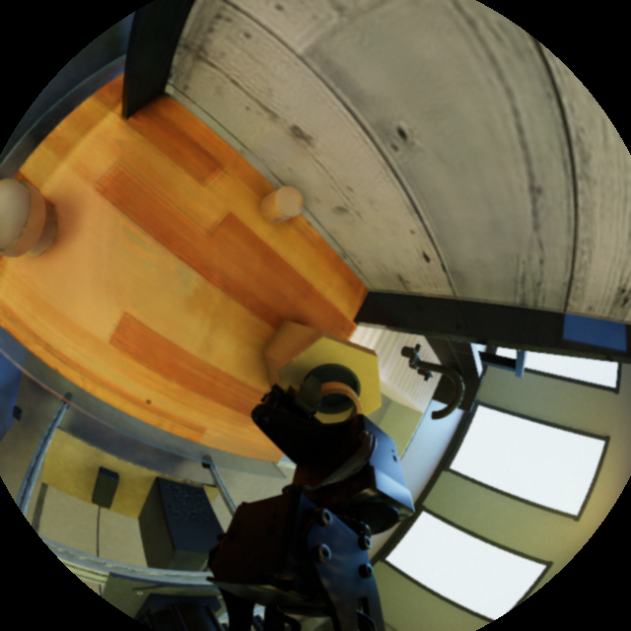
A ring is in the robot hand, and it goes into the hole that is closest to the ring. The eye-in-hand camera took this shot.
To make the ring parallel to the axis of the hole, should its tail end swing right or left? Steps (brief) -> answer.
Leading end at [332, 406]
10 mm back along its center line: [333, 411]
If it were straight, that would be at [332, 413]
The difference has a component of 1.3 px right
At about 1.38 px/mm, that's 1.3 / 1.38 = 0.9 mm
Its tail end leans asin(0.9 / 10) = 5° that way, so its leading end points left
Final answer: left
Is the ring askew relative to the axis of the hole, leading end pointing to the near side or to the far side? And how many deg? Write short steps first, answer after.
Leading end at [332, 406]
10 mm back along its center line: [333, 411]
If it were straight, that would be at [332, 413]
The difference has a component of 1.7 px to the near side
At about 1.11 px/mm, that's 1.7 / 1.11 = 1.5 mm
Its tail end leans asin(1.5 / 10) = 9° that way, so its leading end points to the far side
Final answer: far side, 9°
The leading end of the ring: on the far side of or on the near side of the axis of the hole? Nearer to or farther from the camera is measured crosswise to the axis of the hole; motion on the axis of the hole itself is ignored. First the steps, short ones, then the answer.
Leading end at [332, 406], hole at [331, 390]
Gap along the axis ≈ 9.5 mm
Pushed straight in, it lands at [332, 399]
Its miss has a component of 9.5 px to the far side
Scale that way ≈ 1.08 px/mm
Offset = 9.5 / 1.08 = 8.8 mm
Final answer: far side
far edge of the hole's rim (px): [331, 412]
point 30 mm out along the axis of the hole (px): [331, 411]
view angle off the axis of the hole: 29°
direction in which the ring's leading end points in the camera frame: [-0.03, -0.04, 1.00]
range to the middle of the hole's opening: 19.4 cm
